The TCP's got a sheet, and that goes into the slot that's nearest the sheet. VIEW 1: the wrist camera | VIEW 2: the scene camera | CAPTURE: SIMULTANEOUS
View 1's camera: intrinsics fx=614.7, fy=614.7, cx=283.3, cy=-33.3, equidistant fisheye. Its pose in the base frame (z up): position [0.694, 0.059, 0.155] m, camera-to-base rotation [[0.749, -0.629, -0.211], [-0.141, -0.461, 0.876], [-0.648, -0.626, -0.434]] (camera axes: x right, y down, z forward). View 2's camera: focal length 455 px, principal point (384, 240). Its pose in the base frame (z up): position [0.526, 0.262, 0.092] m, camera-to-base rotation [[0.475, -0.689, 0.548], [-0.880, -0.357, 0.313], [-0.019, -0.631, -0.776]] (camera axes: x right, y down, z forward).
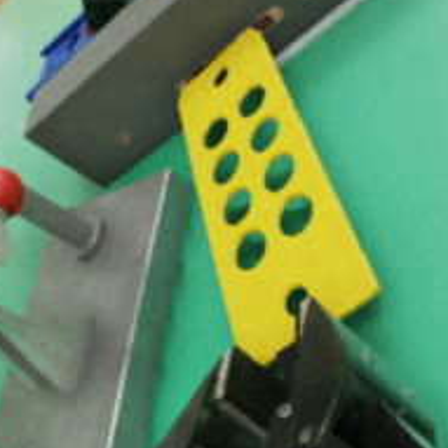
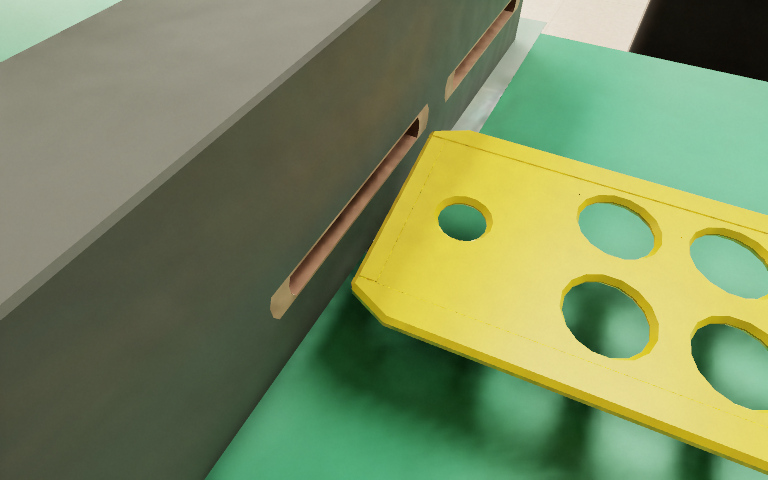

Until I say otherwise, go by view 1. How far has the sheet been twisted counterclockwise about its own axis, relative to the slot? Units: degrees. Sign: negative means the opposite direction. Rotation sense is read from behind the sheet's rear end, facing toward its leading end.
0
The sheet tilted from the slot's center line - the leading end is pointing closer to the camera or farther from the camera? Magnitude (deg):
Farther, 1 degree
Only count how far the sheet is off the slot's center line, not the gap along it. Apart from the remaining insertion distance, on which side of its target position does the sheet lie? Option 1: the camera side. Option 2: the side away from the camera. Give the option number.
1
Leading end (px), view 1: (215, 60)
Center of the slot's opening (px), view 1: (228, 52)
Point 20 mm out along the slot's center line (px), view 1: (231, 77)
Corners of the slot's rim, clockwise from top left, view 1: (183, 81), (267, 12), (276, 20), (192, 88)
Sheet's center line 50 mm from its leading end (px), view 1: (238, 130)
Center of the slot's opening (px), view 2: (364, 195)
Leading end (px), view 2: (395, 200)
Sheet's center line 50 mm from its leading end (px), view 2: (653, 284)
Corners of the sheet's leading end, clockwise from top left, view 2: (432, 126), (431, 136), (347, 296), (347, 287)
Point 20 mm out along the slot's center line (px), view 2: (447, 226)
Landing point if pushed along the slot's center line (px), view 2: (354, 184)
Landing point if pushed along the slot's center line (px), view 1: (214, 49)
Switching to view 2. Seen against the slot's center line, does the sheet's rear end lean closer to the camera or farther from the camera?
Farther
